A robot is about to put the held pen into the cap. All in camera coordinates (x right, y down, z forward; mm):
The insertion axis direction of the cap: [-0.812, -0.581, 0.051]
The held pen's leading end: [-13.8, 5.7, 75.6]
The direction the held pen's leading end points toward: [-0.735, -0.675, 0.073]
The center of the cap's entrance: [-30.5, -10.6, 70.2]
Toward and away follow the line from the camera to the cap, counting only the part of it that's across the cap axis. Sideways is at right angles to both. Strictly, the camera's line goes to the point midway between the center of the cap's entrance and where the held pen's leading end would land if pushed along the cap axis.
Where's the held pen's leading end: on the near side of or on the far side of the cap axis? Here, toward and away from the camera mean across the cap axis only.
Far side
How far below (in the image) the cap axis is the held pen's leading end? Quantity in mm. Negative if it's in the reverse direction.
2.5
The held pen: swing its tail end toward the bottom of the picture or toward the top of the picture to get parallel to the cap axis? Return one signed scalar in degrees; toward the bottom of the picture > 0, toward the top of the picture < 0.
-7
